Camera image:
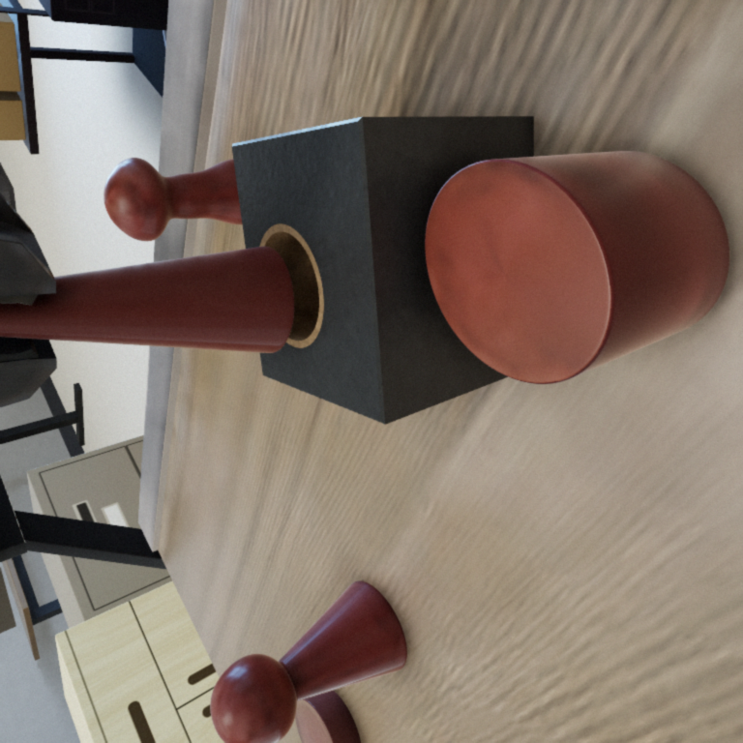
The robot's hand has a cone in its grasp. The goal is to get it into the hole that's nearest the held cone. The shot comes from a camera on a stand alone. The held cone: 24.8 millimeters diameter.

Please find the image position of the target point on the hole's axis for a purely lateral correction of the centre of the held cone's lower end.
(272, 290)
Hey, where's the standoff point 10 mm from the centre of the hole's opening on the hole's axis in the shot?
(250, 294)
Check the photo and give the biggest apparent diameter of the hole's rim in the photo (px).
111 px
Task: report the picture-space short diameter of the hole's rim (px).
55 px
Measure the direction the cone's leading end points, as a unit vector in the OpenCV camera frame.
[0.79, -0.11, 0.61]
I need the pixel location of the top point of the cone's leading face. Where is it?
(262, 246)
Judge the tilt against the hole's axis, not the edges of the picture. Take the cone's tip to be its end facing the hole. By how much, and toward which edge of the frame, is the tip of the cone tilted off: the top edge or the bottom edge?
8° toward the bottom edge
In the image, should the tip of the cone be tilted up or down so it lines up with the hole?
up
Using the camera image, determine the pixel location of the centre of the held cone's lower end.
(267, 300)
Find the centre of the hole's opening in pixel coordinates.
(288, 287)
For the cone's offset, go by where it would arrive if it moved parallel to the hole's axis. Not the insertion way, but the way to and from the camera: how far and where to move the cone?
3 mm closer to the camera
